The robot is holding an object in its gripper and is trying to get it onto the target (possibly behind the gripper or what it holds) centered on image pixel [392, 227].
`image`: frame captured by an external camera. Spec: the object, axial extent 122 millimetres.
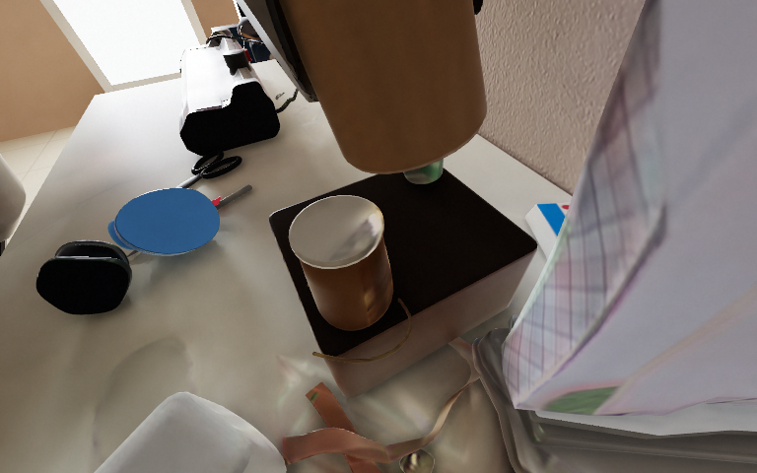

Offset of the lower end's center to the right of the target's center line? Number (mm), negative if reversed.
12.0
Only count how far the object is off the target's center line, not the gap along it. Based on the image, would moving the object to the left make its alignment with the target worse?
No
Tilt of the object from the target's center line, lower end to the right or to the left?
right
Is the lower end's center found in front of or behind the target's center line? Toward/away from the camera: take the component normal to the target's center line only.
in front
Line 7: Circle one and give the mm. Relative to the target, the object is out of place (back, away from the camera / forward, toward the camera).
Forward, toward the camera, 13.0 mm
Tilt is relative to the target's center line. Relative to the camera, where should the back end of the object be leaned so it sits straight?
Toward the camera
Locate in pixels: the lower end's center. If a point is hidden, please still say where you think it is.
(411, 132)
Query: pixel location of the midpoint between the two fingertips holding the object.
(394, 54)
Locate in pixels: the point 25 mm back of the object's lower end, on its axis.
(396, 80)
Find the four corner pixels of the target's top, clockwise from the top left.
(265, 213), (428, 154), (544, 244), (324, 363)
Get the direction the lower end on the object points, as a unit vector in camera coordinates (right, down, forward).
[0.33, 0.68, 0.66]
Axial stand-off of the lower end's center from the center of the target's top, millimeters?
78.6 mm
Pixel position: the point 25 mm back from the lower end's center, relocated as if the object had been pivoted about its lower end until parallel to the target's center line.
(412, 77)
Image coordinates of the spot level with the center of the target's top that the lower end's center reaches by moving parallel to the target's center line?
(409, 241)
